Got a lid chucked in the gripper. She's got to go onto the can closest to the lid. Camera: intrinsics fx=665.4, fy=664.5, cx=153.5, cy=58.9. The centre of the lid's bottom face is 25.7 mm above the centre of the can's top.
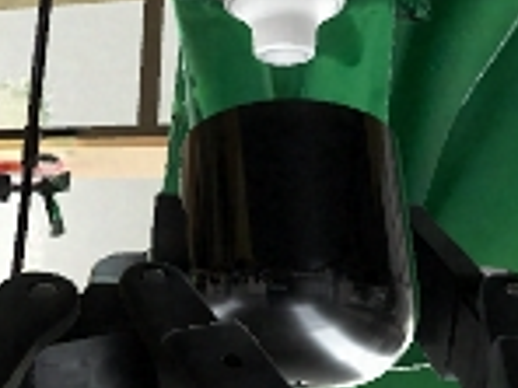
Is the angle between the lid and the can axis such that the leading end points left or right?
left
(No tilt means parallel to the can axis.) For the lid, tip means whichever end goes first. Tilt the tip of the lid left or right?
Right
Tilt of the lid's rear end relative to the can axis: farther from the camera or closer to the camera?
closer
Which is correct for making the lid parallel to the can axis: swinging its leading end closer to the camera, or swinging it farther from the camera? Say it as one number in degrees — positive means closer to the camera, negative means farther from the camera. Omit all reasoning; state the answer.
17
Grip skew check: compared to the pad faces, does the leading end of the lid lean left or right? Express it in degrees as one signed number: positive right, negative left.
2
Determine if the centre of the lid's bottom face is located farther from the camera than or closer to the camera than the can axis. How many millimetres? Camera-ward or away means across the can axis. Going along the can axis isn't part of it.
Unclear from this view: probably between 6.0 mm closer and 7.0 mm farther. A closer look or another angle would help.
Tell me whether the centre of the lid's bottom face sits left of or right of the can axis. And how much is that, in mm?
right, 0.3 mm
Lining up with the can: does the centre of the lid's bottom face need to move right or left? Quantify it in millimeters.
left, 0.3 mm
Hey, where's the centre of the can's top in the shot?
[284, 57]
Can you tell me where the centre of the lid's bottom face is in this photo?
[287, 153]
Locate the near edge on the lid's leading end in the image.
[285, 97]
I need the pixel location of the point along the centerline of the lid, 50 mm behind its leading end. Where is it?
[297, 368]
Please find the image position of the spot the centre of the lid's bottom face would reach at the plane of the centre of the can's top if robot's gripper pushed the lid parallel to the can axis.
[285, 57]
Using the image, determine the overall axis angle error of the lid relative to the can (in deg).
17°
